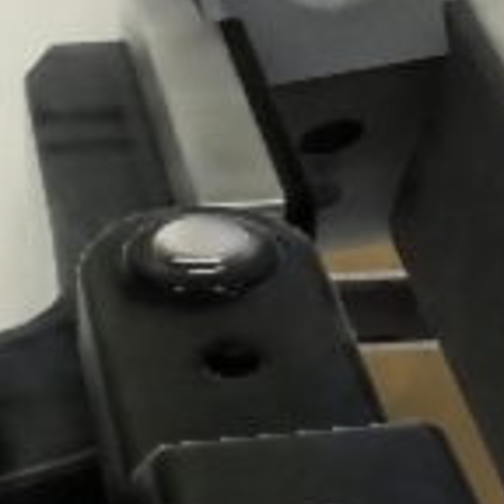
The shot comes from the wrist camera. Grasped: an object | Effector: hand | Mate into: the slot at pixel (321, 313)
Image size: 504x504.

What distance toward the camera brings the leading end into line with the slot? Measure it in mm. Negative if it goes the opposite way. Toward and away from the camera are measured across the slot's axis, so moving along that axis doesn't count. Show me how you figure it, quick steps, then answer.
Leading end at [289, 240], slot at [321, 313]
Gap along the axis ≈ 29.7 mm
Pushed straight in, it lands at [252, 365]
Its miss has a component of 70.4 px toward the camera
Scale that way ≈ 11.72 px/mm
Offset = 70.4 / 11.72 = 6.0 mm
Final answer: -6.0

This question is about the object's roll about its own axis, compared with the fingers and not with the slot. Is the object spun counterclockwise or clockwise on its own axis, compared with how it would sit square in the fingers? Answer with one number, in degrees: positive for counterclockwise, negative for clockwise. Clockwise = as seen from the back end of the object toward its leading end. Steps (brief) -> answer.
Across its leading end, its midline runs from [181, 260] to [396, 220]
Square in the fingers, that would run from [178, 247] to [399, 233]
So it's rolled about 8° counterclockwise
Final answer: +8

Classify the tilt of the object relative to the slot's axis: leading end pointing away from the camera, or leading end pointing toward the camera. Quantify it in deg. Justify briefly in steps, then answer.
If it were straight, the object would be seen about 21° from end-on
It's seen about 27° from end-on
Its back end leans 27 - 21 = 6° away from the camera, so its leading end points toward the camera
Final answer: Toward, 6°

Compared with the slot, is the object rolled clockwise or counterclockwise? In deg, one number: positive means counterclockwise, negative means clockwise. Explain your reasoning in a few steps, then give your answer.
Across its leading end, its midline runs from [181, 260] to [396, 220]
Matched to the slot, that would run from [178, 243] to [399, 236]
So it's rolled about 9° counterclockwise
Final answer: +9

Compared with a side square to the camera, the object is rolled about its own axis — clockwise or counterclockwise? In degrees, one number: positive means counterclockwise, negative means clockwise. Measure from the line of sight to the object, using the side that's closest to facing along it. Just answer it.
+30

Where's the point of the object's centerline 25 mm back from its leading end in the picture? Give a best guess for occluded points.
[341, 62]

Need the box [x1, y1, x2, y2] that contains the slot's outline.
[208, 276, 436, 351]

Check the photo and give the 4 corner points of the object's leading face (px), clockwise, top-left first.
[175, 240], [389, 201], [402, 239], [186, 280]

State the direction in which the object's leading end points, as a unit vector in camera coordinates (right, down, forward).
[-0.01, 0.48, 0.88]

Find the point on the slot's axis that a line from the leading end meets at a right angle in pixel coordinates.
[368, 182]

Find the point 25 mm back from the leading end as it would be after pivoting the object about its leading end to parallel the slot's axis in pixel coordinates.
[329, 100]
